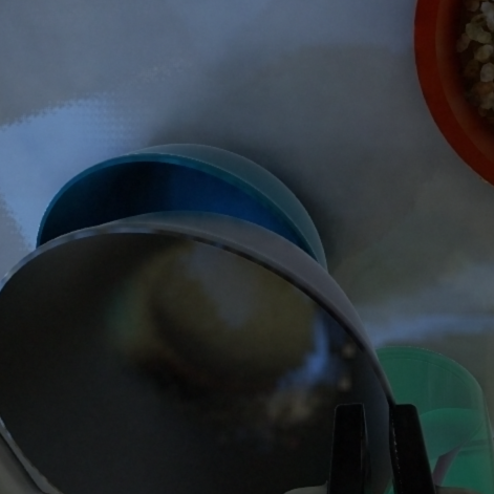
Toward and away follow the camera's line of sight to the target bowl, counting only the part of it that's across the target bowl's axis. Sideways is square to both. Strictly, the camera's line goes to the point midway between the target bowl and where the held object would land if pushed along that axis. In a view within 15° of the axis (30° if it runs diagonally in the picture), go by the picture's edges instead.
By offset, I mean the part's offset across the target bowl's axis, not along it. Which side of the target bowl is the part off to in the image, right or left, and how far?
Right, 19 mm

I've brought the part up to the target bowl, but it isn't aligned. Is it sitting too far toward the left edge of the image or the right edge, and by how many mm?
The right edge, 19 mm
